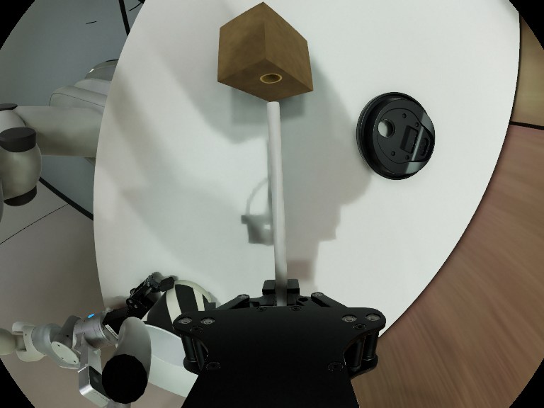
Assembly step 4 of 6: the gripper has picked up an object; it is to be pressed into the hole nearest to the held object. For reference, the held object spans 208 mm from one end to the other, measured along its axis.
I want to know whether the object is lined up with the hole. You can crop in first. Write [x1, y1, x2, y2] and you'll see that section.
[230, 60, 330, 160]
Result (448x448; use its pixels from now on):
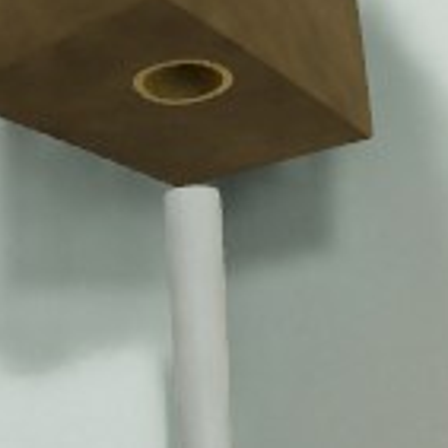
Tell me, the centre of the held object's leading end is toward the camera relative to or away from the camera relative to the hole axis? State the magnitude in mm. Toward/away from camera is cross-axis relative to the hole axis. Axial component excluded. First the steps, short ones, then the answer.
Leading end at x=191, y=195, hole at x=182, y=82
Gap along the axis ≈ 16.7 mm
Pushed straight in, it lands at x=186, y=93
Its miss has a component of 10.8 px away from the camera
Scale that way ≈ 3.05 px/mm
Offset = 10.8 / 3.05 = 3.5 mm
Answer: Away, 3.5 mm
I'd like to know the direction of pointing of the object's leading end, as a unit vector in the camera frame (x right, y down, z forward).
[-0.05, -0.99, -0.10]
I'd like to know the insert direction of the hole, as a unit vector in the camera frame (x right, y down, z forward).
[-0.05, -0.99, -0.10]
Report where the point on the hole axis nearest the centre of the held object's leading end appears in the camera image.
x=188, y=186
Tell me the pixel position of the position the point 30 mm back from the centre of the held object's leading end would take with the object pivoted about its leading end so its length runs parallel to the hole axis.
x=202, y=399
